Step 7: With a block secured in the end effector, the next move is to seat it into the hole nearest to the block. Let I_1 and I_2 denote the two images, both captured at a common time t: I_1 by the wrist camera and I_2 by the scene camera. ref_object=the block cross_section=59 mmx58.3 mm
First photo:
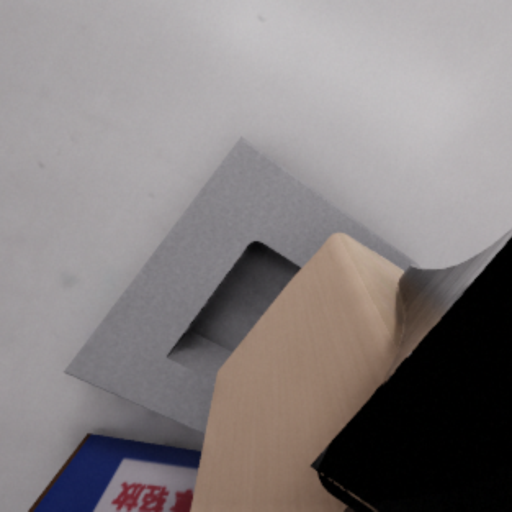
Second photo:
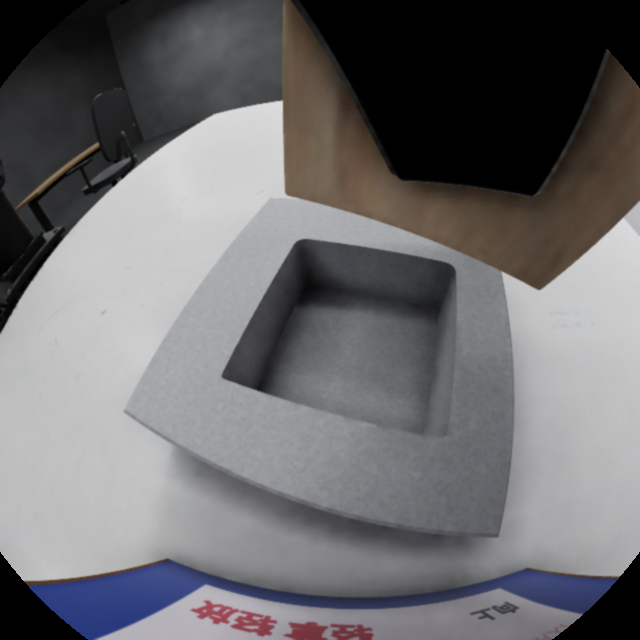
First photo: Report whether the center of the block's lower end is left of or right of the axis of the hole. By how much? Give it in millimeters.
right, 28 mm

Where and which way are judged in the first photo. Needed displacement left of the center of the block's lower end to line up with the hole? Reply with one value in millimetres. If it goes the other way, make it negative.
28

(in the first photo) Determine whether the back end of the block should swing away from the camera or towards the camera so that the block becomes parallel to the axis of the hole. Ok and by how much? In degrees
towards, 14.7°

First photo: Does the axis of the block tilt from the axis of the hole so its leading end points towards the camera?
yes

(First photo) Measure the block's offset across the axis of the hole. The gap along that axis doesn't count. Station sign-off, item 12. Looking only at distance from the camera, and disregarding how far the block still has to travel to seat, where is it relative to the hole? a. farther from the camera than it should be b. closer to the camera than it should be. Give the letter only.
b

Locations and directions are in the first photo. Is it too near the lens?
Yes

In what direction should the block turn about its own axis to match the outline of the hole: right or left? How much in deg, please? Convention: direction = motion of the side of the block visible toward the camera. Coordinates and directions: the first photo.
left, 0.5°

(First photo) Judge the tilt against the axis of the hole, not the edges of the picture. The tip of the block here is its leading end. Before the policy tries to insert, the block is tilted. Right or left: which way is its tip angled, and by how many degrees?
Left, 4.1 degrees

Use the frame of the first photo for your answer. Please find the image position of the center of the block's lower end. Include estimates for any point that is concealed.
[347, 335]

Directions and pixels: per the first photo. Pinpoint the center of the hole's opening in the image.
[271, 331]

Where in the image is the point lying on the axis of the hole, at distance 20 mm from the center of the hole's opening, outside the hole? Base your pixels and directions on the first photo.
[267, 355]

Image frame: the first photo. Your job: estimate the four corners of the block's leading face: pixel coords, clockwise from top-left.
[334, 223], [454, 305], [356, 418], [216, 371]

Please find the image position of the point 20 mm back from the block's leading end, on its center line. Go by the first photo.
[363, 384]

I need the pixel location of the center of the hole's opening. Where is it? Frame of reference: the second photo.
[356, 312]

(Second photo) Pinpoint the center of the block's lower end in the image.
[432, 166]

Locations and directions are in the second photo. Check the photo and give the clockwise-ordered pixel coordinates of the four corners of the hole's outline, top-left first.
[297, 237], [455, 264], [446, 438], [219, 377]

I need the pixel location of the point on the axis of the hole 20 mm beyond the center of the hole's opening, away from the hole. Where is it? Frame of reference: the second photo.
[357, 260]

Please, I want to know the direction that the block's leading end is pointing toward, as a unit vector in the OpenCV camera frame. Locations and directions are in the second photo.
[-0.07, 0.40, 0.91]

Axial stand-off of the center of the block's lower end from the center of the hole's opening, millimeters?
35 mm

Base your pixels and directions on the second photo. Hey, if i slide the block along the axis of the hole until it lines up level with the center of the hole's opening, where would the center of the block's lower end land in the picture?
[415, 262]

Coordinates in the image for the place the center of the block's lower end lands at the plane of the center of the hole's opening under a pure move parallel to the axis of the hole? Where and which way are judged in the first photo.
[335, 298]
